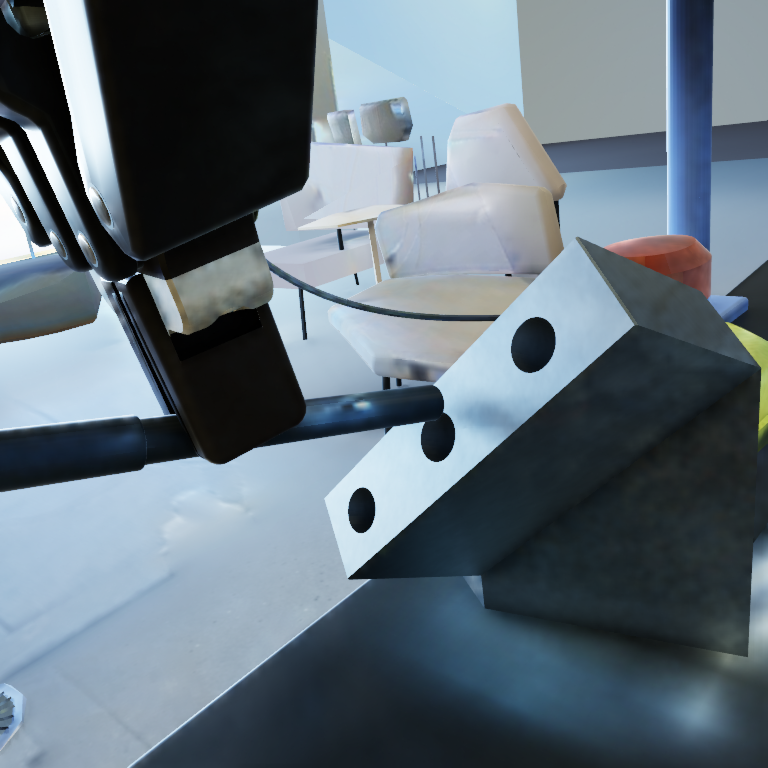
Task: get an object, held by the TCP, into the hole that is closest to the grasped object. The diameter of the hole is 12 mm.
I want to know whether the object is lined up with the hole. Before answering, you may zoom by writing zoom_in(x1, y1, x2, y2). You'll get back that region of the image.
zoom_in(330, 320, 510, 500)
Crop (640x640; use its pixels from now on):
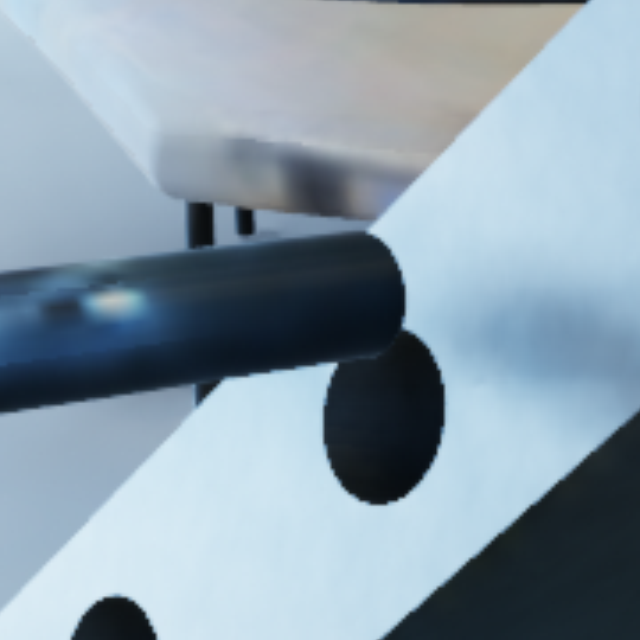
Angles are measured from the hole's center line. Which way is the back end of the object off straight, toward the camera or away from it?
Away from the camera, by 2°.
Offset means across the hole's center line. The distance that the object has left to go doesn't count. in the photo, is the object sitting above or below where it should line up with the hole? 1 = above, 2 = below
1
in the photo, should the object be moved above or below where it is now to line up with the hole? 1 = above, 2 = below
2
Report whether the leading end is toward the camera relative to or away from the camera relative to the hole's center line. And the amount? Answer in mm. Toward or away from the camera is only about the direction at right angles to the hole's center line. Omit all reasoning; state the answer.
toward, 1.5 mm
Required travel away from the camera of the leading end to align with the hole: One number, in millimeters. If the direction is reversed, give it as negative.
+1.5
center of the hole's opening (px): (382, 415)
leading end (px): (367, 293)
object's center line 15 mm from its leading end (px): (181, 318)
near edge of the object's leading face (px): (409, 298)
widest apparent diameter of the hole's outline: 179 px
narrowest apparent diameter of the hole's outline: 122 px
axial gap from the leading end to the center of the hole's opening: 4.4 mm
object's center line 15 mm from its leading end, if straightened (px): (189, 262)
